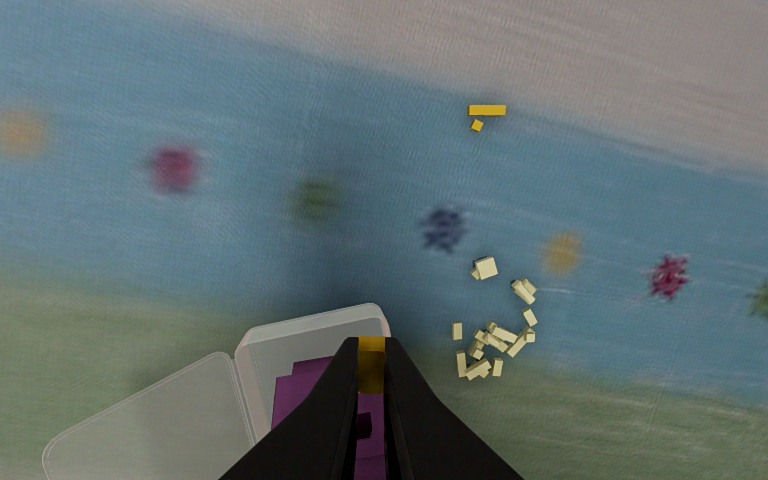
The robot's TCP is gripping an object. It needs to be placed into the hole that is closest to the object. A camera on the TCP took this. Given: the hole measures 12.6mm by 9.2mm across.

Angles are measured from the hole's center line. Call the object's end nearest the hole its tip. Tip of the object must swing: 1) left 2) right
2

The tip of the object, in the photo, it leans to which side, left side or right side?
left

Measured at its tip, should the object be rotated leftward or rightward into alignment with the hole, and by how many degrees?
Rightward, 6°

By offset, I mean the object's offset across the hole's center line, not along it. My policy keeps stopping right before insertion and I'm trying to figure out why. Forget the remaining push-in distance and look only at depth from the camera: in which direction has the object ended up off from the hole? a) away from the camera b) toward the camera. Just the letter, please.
b

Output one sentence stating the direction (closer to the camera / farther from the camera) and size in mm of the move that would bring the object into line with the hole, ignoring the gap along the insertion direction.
Move it 8 mm farther from the camera.

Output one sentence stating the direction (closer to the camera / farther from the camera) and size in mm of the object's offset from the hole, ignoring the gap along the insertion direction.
The object is 8 mm closer to the camera.

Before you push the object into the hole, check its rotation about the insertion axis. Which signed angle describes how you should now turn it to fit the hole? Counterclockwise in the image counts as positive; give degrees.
+8°

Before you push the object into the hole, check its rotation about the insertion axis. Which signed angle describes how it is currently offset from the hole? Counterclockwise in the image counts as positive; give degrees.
-8°

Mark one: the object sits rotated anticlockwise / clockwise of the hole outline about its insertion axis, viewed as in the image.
clockwise

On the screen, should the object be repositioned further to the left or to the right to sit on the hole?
It should be repositioned further to the left.
